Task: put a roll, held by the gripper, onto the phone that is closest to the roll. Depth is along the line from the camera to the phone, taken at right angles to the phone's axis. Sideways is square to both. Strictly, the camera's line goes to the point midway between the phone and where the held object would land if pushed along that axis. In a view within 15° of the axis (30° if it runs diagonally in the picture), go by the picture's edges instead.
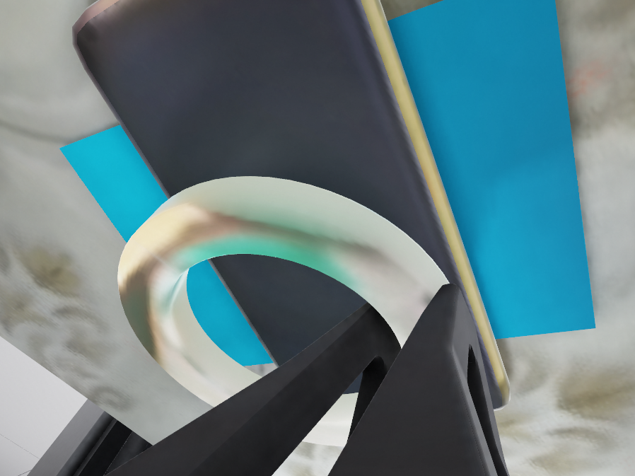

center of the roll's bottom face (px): (295, 324)
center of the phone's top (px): (318, 254)
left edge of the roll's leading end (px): (137, 254)
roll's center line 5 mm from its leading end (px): (289, 337)
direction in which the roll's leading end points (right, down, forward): [0.23, -0.65, 0.72]
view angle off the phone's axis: 39 degrees
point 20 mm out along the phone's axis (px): (299, 296)
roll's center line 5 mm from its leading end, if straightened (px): (289, 336)
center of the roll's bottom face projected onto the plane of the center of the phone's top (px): (318, 272)
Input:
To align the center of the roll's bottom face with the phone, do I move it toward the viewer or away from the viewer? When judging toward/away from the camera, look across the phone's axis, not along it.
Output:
toward
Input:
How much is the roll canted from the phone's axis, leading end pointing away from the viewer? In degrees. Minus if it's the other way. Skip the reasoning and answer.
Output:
-4
